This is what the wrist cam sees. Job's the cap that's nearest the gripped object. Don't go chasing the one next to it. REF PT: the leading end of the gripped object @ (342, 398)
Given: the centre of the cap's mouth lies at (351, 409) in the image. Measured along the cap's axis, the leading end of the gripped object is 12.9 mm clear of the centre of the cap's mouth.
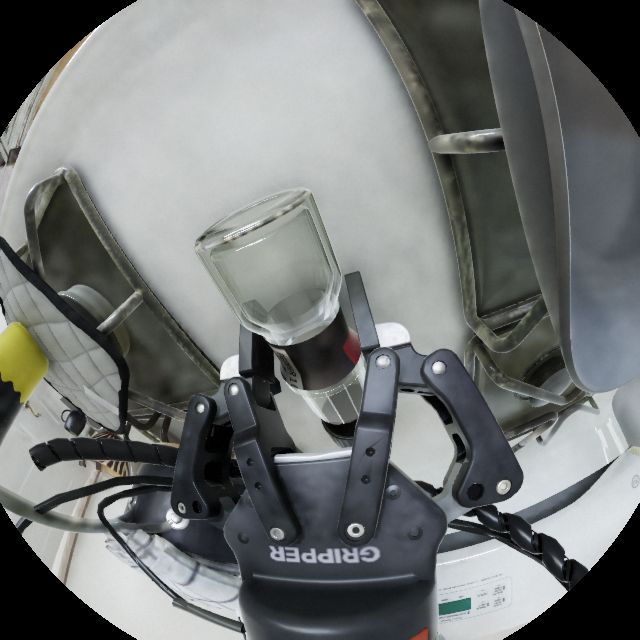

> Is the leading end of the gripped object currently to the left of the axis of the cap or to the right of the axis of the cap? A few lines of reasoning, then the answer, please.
Leading end at (342, 398), cap at (351, 409)
Gap along the axis ≈ 12.9 mm
Pushed straight in, it lands at (347, 408)
Its miss has a component of 3.7 px left
Scale that way ≈ 1.55 px/mm
Offset = 3.7 / 1.55 = 2.4 mm
=> left
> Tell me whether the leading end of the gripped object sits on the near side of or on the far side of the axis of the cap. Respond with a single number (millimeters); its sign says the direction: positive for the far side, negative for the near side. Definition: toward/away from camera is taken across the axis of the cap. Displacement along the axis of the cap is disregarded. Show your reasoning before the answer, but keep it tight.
Leading end at (342, 398), cap at (351, 409)
Gap along the axis ≈ 12.9 mm
Pushed straight in, it lands at (347, 408)
Its miss has a component of 2.5 px to the far side
Scale that way ≈ 1.24 px/mm
Offset = 2.5 / 1.24 = 2.0 mm
=> 2.0
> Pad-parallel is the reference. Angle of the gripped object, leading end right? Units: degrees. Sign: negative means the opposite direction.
2
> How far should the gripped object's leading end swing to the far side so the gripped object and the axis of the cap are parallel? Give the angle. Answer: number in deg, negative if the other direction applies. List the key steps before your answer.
Leading end at (342, 398)
50 mm back along its center line: (313, 343)
If it were straight, that would be at (312, 340)
The difference has a component of 3.0 px to the near side
At about 1.28 px/mm, that's 3.0 / 1.28 = 2.3 mm
Its back end leans asin(2.3 / 50) = 3° that way, so its leading end points to the far side
=> -3
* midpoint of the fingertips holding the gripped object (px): (304, 294)
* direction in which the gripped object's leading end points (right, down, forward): [0.33, 0.73, 0.60]
